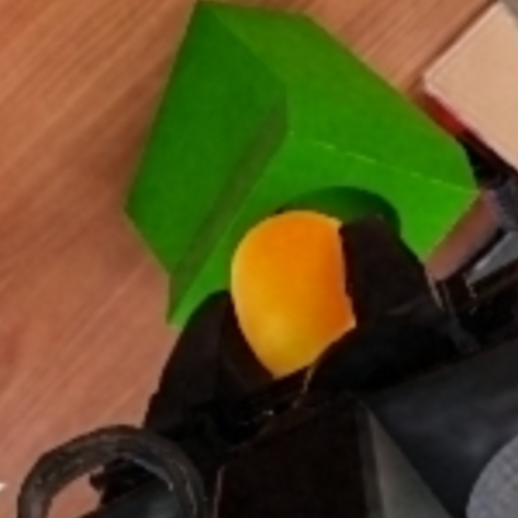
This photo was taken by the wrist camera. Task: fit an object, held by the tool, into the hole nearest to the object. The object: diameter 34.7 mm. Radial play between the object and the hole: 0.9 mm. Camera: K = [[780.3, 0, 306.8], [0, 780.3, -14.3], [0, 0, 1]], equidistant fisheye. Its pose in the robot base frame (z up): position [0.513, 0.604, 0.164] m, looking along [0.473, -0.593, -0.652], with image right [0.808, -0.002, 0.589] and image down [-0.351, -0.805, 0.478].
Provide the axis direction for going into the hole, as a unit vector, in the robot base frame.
[0.53, -0.13, -0.84]
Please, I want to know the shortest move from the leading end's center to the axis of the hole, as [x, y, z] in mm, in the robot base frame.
[8.1, 1.4, 4.8]
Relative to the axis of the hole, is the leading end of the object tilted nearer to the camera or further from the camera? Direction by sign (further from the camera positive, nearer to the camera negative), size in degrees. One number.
26
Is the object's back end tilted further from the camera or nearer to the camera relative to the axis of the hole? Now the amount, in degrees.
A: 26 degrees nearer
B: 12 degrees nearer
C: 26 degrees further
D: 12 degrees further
A
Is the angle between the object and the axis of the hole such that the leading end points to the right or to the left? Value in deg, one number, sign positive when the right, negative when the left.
1
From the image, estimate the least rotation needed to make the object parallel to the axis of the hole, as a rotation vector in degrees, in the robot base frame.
[22, 3, 13]
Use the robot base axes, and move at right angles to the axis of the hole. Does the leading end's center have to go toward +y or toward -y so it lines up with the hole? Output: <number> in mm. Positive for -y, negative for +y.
-1
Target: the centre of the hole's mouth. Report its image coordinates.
(333, 236)
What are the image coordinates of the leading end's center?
(300, 273)
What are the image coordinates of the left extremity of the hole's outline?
(264, 242)
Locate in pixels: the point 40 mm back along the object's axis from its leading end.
(299, 352)
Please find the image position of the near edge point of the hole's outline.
(329, 187)
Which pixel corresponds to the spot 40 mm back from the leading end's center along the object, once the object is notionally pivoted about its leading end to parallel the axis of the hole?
(312, 407)
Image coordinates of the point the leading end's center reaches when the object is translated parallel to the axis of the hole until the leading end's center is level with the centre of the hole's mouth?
(297, 241)
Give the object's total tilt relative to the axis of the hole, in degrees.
26 degrees
